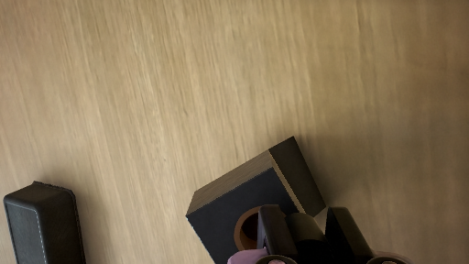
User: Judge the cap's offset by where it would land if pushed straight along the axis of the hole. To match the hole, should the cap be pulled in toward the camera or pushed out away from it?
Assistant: Pushed out

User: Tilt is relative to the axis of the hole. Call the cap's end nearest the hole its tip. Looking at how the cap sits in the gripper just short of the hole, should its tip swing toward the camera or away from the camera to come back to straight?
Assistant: Its tip should swing 8° away from the camera.

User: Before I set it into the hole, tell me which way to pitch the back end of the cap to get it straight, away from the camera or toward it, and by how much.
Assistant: Toward the camera by 8°

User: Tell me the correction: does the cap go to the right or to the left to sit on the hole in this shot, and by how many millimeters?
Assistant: To the left, 12.4 millimeters

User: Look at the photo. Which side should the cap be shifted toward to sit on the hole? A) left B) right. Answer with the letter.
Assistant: A

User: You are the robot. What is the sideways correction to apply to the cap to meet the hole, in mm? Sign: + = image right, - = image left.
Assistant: -12.4 mm
